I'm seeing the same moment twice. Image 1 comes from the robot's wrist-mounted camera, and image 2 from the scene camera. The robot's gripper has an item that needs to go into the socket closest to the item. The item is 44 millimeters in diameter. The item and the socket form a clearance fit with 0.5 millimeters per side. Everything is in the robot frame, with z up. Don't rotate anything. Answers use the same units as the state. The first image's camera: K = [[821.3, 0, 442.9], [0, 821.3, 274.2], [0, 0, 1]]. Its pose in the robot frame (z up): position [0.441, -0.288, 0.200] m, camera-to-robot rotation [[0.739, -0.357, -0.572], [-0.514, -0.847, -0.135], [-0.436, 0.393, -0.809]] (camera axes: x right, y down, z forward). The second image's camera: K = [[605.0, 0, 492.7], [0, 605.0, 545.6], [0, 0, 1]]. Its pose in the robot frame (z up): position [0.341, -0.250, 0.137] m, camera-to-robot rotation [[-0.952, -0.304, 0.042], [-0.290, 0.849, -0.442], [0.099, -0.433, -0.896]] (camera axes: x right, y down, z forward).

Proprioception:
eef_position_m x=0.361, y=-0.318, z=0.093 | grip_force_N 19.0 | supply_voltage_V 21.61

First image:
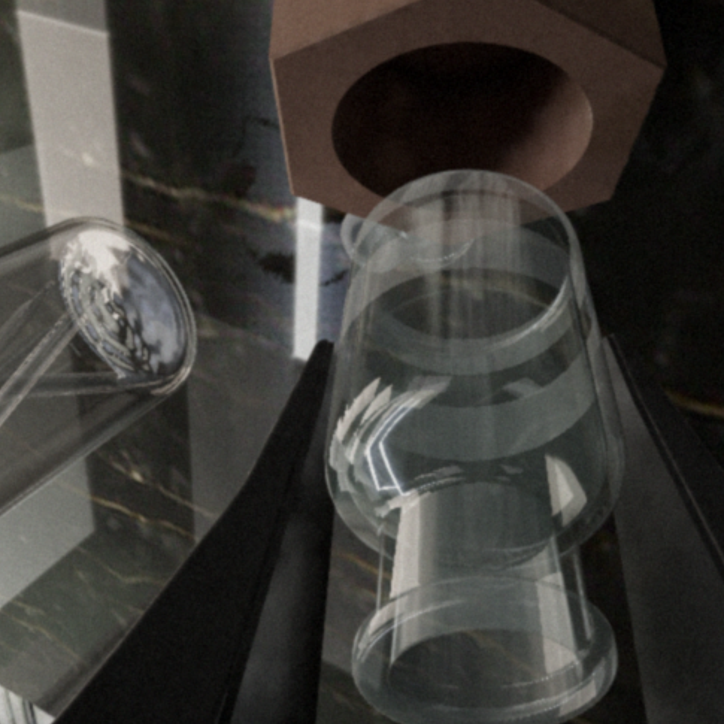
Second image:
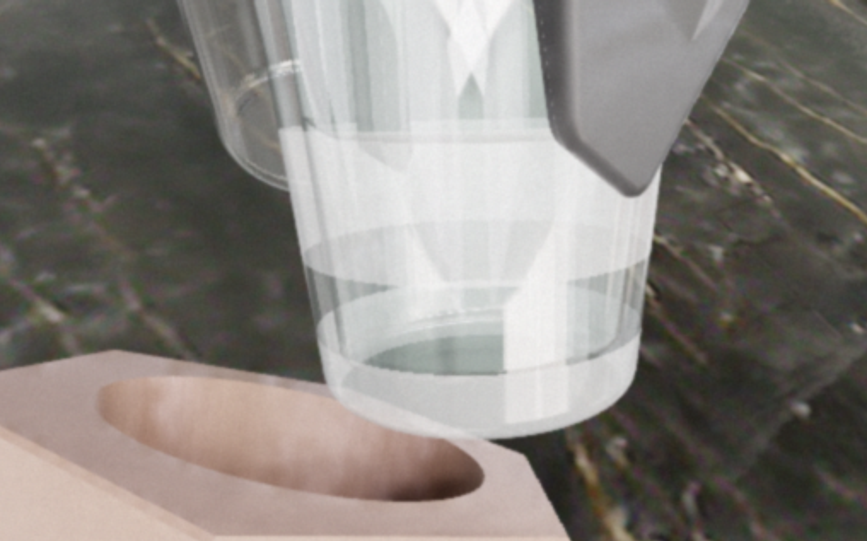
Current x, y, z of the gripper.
x=0.361, y=-0.318, z=0.093

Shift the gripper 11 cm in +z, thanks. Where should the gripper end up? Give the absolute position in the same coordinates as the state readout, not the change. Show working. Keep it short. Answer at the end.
Now at x=0.361, y=-0.318, z=0.093
Move by x=0.000, y=0.000, z=0.110
x: 0.361 + 0.000 = 0.361
y: -0.318 + 0.000 = -0.318
z: 0.093 + 0.110 = 0.203
=> x=0.361, y=-0.318, z=0.203
